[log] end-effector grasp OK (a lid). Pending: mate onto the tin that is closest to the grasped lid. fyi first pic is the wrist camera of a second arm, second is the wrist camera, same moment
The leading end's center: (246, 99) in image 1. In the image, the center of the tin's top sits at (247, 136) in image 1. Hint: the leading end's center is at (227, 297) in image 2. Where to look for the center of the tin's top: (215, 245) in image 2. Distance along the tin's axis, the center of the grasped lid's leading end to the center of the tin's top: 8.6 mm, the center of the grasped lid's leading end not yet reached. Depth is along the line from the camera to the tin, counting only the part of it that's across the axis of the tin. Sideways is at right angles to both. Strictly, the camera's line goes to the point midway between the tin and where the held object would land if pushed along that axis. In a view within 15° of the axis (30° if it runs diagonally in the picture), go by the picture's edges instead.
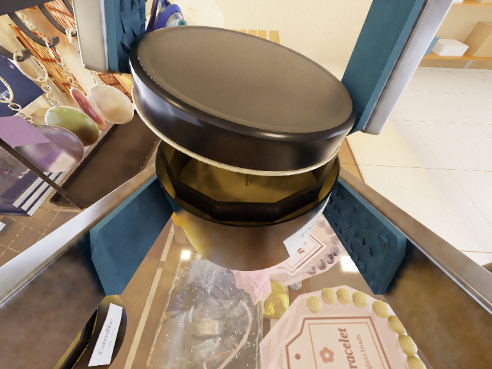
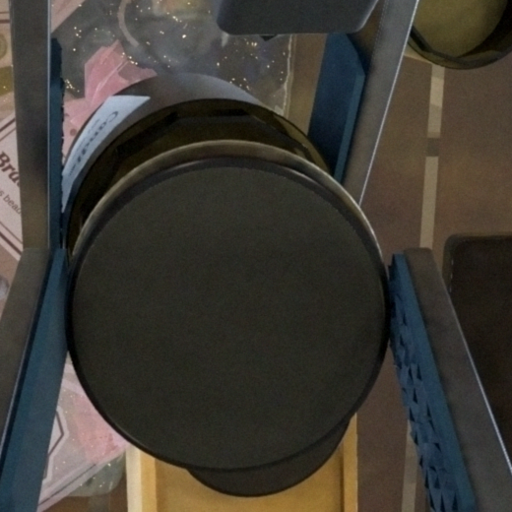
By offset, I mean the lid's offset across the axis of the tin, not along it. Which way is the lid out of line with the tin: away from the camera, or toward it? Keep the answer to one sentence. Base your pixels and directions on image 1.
It is out of line away from the camera.
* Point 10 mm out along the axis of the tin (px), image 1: (248, 108)
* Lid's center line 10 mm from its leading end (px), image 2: (228, 318)
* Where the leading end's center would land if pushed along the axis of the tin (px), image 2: (217, 281)
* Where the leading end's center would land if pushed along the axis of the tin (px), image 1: (246, 122)
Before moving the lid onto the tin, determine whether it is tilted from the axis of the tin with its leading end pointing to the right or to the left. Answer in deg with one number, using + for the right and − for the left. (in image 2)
11
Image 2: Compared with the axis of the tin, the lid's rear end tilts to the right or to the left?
Left
